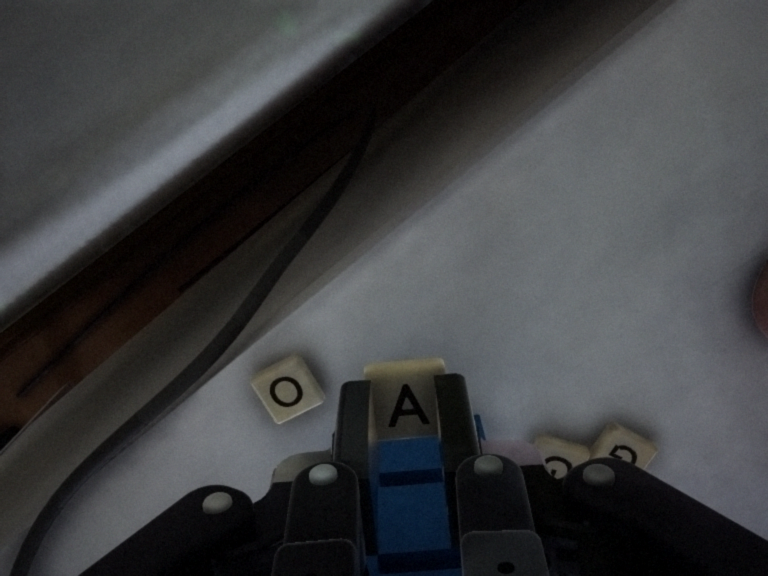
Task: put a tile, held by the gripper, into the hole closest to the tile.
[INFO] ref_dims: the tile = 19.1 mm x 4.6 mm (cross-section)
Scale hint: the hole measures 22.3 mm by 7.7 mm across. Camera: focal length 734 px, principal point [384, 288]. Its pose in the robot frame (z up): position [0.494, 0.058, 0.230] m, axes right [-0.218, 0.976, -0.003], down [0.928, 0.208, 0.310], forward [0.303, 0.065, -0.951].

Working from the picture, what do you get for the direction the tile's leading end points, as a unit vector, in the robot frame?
[0.95, 0.31, -0.01]
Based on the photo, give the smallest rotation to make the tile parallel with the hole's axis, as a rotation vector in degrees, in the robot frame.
[0, 0, 0]
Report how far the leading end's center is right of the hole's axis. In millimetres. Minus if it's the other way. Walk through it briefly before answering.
Leading end at [410, 435], hole at [421, 560]
Gap along the axis ≈ 33.6 mm
Pushed straight in, it lands at [421, 550]
Its miss has a component of 0.9 px right
Scale that way ≈ 3.92 px/mm
Offset = 0.9 / 3.92 = 0.2 mm
Answer: 0.2
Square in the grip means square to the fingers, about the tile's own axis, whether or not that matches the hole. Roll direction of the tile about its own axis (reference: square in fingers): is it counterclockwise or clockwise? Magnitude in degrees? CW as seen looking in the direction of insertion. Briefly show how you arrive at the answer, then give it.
Across its leading end, its midline runs from [371, 439] to [449, 432]
Square in the fingers, that would run from [371, 438] to [449, 432]
So it's rolled about 2° counterclockwise
Answer: counterclockwise, 2 degrees
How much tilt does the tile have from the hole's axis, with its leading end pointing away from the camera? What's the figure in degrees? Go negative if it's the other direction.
0
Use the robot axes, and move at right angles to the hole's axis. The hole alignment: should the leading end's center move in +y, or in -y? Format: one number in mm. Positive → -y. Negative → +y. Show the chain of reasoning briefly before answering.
Move right ≈ -0.2 mm, along [-0.31, 0.95, -0.02]
Move away from the camera ≈ -3.9 mm, along [0.01, -0.02, -1.00]
y: -0.2 × 0.95 + -3.9 × -0.02 = -0.1 mm
Answer: 0.1
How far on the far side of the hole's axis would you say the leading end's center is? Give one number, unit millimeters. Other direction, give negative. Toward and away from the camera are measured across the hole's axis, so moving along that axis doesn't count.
3.9
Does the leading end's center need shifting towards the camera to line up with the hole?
yes
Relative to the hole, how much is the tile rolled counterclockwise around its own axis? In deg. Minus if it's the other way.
1
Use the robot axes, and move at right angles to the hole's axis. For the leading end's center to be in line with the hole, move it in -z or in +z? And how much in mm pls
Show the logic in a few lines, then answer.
Move right ≈ -0.2 mm, along [-0.31, 0.95, -0.02]
Move away from the camera ≈ -3.9 mm, along [0.01, -0.02, -1.00]
z: -0.2 × -0.02 + -3.9 × -1.0 = 3.9 mm
Answer: +z, 3.9 mm
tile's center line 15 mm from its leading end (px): [405, 379]
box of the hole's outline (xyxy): [377, 547, 466, 574]
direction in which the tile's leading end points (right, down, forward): [0.09, 0.95, 0.31]
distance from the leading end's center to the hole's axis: 3.9 mm
